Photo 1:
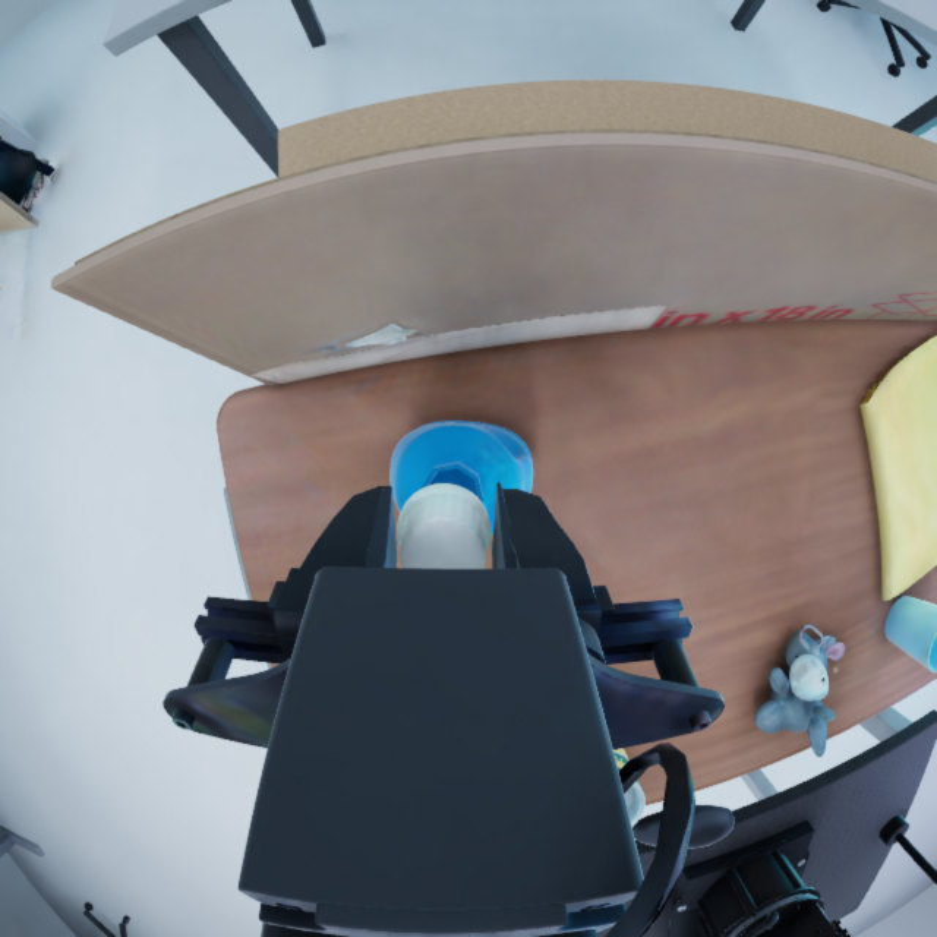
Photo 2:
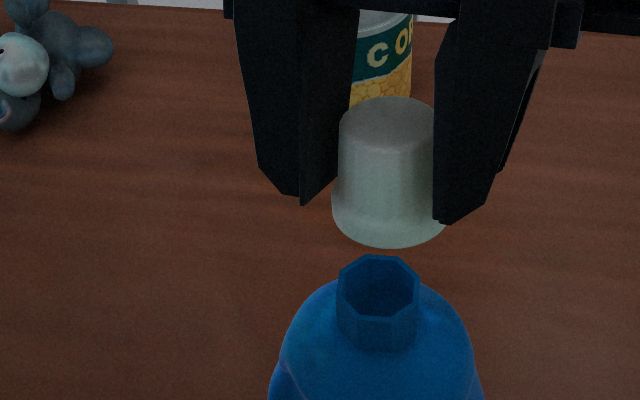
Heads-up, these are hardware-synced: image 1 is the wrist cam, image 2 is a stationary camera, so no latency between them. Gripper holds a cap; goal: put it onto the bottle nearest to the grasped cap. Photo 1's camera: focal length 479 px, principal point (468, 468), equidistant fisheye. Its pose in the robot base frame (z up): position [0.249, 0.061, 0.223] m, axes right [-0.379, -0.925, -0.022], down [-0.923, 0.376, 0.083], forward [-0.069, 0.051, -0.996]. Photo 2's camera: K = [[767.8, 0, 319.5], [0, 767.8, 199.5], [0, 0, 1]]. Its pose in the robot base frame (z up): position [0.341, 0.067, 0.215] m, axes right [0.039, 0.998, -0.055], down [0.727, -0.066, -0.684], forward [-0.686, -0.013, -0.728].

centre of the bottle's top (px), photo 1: (451, 495)
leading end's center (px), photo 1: (443, 526)
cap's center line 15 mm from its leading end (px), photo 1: (443, 545)
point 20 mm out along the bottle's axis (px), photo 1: (447, 505)
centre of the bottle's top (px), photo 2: (378, 286)
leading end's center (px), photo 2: (391, 211)
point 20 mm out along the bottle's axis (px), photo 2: (378, 230)
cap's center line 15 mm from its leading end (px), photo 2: (390, 155)
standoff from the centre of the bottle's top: 20.1 mm
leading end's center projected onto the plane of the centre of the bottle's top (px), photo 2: (390, 268)
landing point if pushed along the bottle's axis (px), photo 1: (448, 514)

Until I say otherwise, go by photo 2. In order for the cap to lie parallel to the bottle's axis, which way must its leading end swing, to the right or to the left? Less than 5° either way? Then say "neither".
neither

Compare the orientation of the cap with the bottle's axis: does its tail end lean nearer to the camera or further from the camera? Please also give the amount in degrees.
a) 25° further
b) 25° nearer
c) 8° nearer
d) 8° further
d

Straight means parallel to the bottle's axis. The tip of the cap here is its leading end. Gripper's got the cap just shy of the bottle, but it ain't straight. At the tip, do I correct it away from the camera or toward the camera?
Away

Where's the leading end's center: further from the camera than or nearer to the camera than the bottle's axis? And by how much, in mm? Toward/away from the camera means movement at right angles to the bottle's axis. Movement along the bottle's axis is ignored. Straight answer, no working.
further, 5.6 mm
